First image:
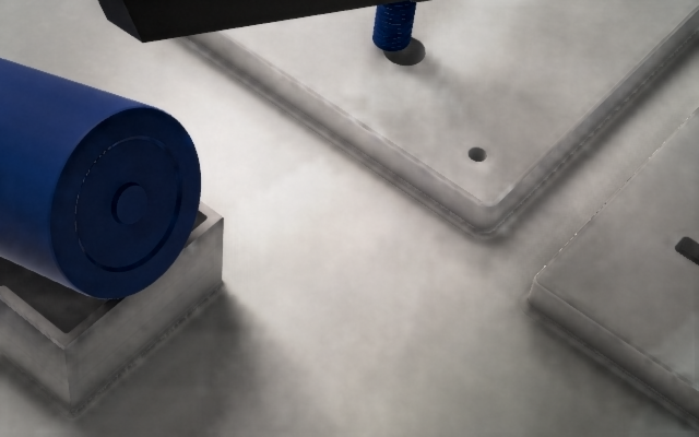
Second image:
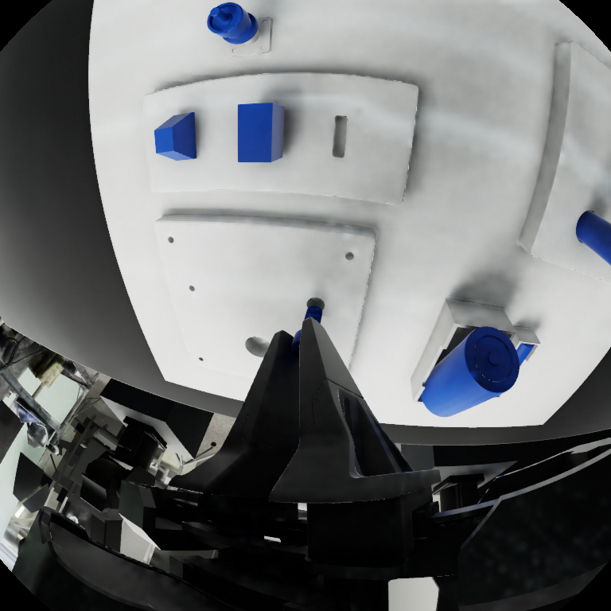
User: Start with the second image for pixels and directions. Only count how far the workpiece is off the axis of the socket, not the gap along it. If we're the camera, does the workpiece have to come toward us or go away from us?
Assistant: toward us
